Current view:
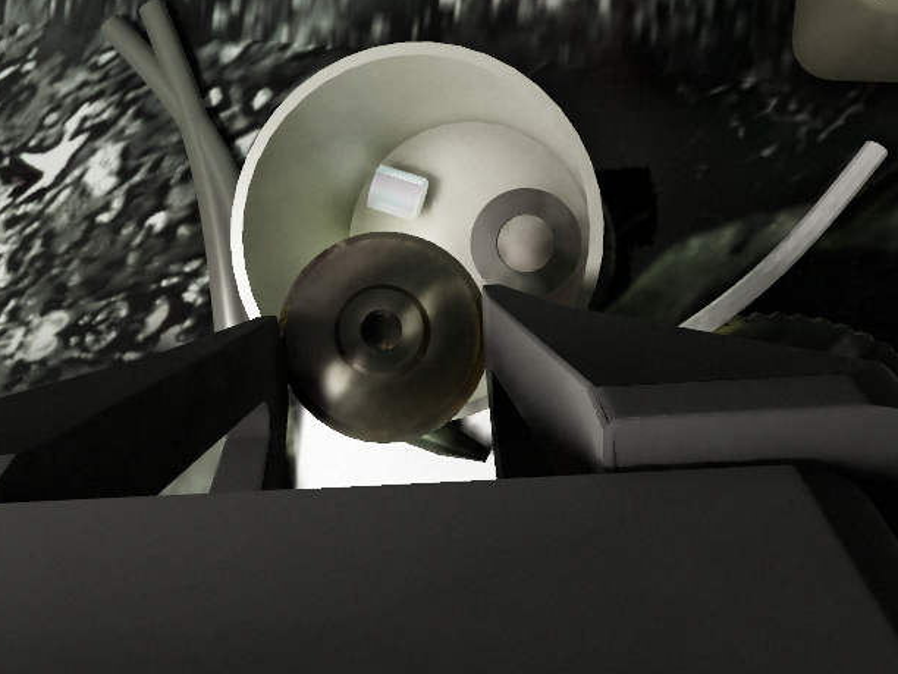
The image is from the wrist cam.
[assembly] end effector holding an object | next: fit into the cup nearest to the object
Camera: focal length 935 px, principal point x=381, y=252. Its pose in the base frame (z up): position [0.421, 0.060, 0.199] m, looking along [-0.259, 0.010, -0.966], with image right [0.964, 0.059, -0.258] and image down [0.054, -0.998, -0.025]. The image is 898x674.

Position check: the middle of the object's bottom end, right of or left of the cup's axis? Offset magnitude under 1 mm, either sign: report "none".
Left
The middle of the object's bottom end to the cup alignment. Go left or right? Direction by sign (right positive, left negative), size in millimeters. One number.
2
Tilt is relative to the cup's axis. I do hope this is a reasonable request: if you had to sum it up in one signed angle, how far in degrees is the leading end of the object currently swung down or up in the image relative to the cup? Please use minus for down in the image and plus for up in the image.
-14°
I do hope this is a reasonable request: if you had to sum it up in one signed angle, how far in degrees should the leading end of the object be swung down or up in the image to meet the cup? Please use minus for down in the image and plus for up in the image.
+14°
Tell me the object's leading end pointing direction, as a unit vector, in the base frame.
[-0.16, -0.25, -0.96]
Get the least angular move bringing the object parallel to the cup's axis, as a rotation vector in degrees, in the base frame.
[14, -9, 0]
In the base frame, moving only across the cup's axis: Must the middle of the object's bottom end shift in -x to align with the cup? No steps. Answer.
No
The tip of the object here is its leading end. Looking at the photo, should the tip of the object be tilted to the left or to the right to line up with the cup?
To the right.
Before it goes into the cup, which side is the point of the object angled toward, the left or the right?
It's angled toward the left.
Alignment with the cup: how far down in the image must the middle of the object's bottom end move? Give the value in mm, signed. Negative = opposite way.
-16
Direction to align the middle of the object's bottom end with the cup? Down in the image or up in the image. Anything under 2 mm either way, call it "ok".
Up
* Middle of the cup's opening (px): x=407, y=232
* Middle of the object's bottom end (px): x=385, y=338
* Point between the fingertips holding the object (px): x=383, y=342
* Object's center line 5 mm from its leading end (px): x=382, y=332
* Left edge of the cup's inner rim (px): x=241, y=234
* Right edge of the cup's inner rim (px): x=590, y=230
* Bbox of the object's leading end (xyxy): [283, 239, 489, 443]
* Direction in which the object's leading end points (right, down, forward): [0.08, 0.26, 0.96]
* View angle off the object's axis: 11°
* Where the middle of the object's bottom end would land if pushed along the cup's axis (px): x=396, y=335
